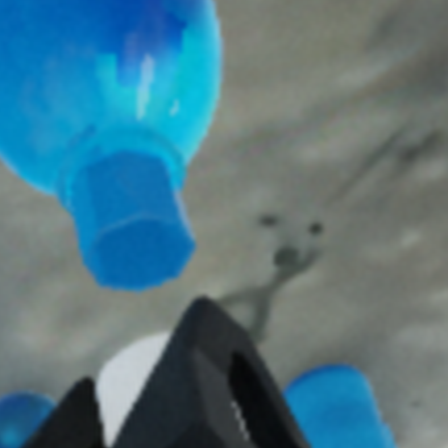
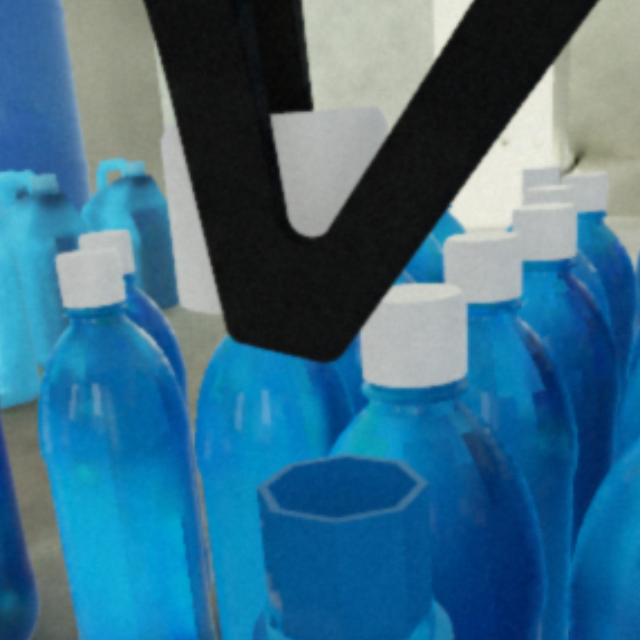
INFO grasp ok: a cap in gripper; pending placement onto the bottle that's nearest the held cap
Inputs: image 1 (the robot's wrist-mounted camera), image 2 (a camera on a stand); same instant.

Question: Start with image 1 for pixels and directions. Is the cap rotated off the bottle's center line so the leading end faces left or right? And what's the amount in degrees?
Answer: 0.1° right
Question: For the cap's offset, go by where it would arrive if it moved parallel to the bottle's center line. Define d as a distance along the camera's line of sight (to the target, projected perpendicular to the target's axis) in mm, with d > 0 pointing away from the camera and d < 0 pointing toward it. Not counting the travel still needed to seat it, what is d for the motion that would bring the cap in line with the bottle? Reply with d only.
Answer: -8
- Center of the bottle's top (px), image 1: (139, 254)
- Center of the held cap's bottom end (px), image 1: (169, 379)
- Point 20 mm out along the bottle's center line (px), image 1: (157, 323)
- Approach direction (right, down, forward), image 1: [-0.14, -0.80, 0.58]
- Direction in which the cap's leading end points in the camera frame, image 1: [-0.14, -0.79, 0.59]
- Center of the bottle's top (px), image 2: (341, 485)
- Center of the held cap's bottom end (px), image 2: (285, 291)
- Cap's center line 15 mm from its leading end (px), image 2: (277, 184)
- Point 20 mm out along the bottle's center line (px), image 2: (332, 355)
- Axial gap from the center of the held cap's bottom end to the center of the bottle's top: 29 mm
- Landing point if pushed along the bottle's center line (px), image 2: (300, 473)
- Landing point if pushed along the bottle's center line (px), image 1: (144, 278)
